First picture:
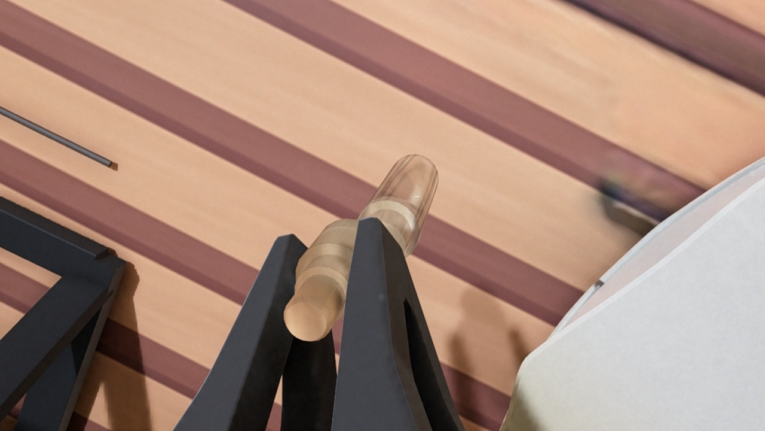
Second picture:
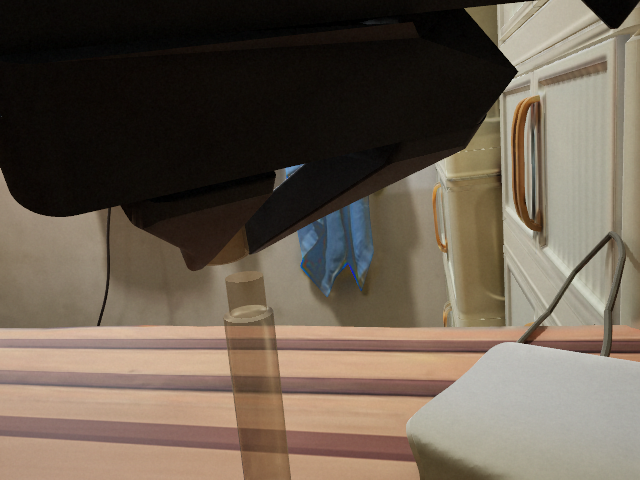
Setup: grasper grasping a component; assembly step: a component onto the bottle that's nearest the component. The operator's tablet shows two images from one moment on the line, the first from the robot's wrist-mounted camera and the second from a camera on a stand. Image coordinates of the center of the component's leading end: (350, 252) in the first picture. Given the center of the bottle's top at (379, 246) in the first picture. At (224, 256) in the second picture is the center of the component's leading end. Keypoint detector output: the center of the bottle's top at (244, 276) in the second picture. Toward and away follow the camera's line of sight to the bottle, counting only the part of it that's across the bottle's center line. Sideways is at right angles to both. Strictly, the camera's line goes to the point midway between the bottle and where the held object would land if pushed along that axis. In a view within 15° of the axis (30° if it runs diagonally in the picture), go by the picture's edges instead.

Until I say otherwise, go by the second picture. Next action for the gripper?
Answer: Swing the component's tail end 3° to the right and 5° further from the camera, pivoting on its leading end. Move the component 4.7 mm to the right. Then guide it straight on.

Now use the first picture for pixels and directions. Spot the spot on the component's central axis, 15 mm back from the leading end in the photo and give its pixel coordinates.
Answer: (329, 284)

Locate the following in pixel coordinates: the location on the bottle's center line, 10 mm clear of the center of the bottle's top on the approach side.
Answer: (371, 262)

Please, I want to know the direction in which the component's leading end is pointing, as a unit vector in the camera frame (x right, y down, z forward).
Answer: [0.21, -0.33, 0.92]

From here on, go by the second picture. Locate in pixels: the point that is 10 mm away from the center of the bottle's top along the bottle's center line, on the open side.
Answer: (239, 241)

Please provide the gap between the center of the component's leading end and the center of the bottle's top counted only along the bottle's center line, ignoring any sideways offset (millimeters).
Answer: 6.4

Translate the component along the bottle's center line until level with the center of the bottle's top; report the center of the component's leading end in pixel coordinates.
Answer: (226, 278)

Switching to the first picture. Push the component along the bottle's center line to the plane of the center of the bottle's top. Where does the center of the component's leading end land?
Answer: (356, 243)
